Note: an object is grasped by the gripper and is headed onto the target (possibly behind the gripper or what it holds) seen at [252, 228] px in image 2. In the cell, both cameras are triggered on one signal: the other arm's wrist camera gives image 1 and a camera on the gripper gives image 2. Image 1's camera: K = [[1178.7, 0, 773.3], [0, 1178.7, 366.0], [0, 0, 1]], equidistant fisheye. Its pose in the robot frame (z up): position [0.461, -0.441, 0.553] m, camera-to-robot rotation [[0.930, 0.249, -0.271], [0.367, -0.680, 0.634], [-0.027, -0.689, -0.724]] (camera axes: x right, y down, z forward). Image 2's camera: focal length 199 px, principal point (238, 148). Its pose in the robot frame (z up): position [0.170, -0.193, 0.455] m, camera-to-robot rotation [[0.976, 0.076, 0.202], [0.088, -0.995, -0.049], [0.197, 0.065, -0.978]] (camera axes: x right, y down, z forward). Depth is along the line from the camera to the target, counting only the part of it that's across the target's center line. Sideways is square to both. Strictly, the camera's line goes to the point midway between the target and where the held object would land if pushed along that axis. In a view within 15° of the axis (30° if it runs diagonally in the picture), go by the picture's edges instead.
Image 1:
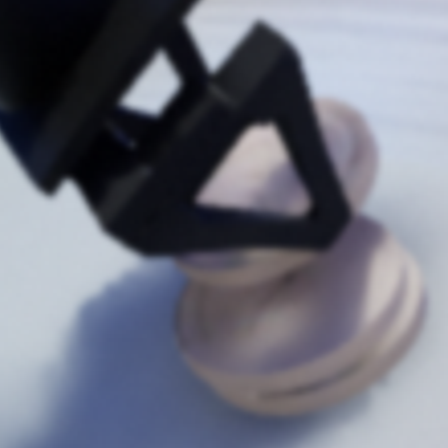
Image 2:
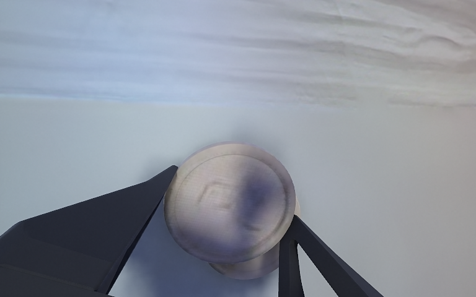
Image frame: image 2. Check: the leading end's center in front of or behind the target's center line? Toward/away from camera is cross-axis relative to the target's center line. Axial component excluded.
In front

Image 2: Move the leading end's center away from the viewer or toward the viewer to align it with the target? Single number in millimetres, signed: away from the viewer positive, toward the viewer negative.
31

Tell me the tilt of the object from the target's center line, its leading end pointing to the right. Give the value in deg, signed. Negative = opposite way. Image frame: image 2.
8

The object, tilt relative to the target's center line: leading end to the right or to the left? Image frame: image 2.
Right

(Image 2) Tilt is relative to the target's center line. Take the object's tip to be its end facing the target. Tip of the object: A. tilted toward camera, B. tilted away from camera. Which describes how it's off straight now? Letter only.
A

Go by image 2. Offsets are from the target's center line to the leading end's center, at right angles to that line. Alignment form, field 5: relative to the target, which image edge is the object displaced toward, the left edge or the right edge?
Left edge

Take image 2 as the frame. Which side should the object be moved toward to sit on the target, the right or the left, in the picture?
right

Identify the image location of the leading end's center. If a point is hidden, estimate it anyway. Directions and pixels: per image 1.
(272, 195)

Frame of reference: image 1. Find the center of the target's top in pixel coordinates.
(285, 285)

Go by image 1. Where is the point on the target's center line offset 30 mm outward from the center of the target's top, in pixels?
(256, 212)

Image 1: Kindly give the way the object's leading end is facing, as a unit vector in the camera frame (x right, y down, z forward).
[0.13, 0.58, 0.80]

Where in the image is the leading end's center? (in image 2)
(231, 201)

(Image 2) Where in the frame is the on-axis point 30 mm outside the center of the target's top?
(266, 251)

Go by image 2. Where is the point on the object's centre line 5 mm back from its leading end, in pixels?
(231, 205)

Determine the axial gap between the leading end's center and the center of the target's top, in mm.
14

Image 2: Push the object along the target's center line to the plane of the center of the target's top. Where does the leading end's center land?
(227, 195)

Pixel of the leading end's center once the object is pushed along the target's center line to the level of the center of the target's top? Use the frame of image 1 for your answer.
(284, 227)

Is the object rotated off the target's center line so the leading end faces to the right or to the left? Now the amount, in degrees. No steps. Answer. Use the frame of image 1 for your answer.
9° right

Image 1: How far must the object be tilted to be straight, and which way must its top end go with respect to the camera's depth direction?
4 degrees, top end away from the camera

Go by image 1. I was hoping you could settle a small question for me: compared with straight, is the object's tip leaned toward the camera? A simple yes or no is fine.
No
